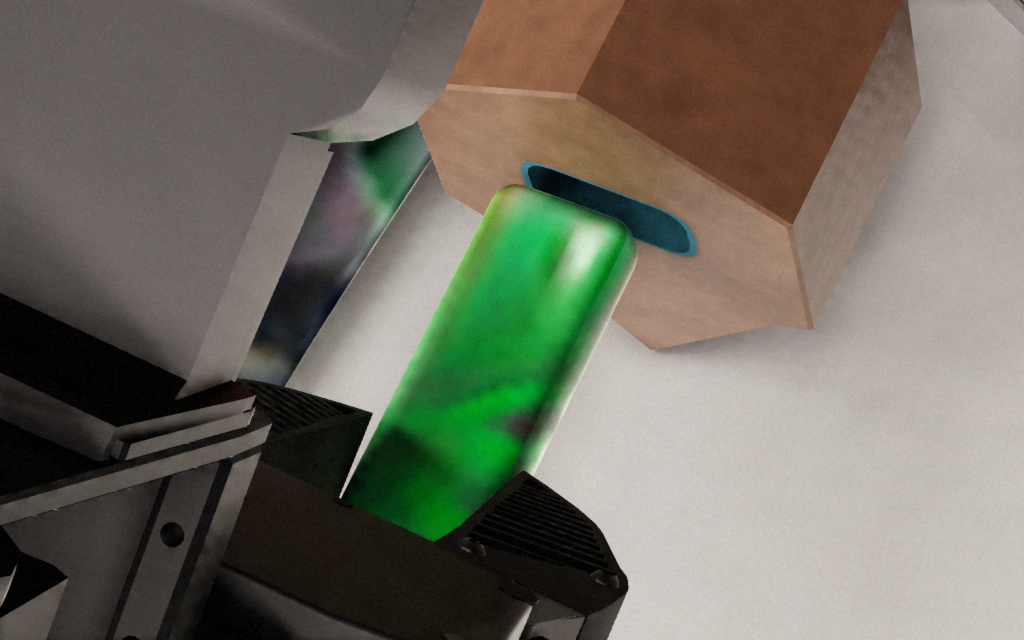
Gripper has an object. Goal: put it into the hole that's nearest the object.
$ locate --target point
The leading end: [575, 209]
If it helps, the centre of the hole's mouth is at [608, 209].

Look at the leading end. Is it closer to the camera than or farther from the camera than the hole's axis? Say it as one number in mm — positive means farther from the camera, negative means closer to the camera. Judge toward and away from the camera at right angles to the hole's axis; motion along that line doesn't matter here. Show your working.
Leading end at [575, 209], hole at [608, 209]
Gap along the axis ≈ 1.9 mm
Pushed straight in, it lands at [580, 198]
Its miss has a component of 3.3 px farther from the camera
Scale that way ≈ 2.34 px/mm
Offset = 3.3 / 2.34 = 1.4 mm
Final answer: 1.4
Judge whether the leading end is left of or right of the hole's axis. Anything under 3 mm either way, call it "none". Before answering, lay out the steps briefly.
Leading end at [575, 209], hole at [608, 209]
Gap along the axis ≈ 1.9 mm
Pushed straight in, it lands at [580, 198]
Its miss has a component of 29.9 px left
Scale that way ≈ 6.8 px/mm
Offset = 29.9 / 6.8 = 4.4 mm
Final answer: Left
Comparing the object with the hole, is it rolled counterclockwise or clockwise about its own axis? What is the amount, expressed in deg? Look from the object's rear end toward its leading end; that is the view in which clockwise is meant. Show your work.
Across its leading end, its midline runs from [511, 187] to [639, 233]
Matched to the hole, that would run from [511, 185] to [639, 234]
So it's rolled about 2° counterclockwise
Final answer: Counterclockwise, 2°
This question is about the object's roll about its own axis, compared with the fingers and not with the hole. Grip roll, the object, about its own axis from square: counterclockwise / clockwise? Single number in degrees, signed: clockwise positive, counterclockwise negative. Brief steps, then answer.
Across its leading end, its midline runs from [511, 187] to [639, 233]
Square in the fingers, that would run from [510, 181] to [640, 238]
So it's rolled about 10° counterclockwise
Final answer: -10
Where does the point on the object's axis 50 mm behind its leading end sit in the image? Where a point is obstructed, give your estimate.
[424, 502]
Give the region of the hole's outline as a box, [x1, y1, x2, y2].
[522, 158, 694, 259]
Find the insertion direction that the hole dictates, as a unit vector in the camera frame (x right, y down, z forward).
[0.43, -0.85, 0.31]
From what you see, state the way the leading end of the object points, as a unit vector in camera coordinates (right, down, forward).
[0.44, -0.85, 0.31]
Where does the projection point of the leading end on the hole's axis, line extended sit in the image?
[603, 220]
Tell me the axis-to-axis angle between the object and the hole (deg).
0°
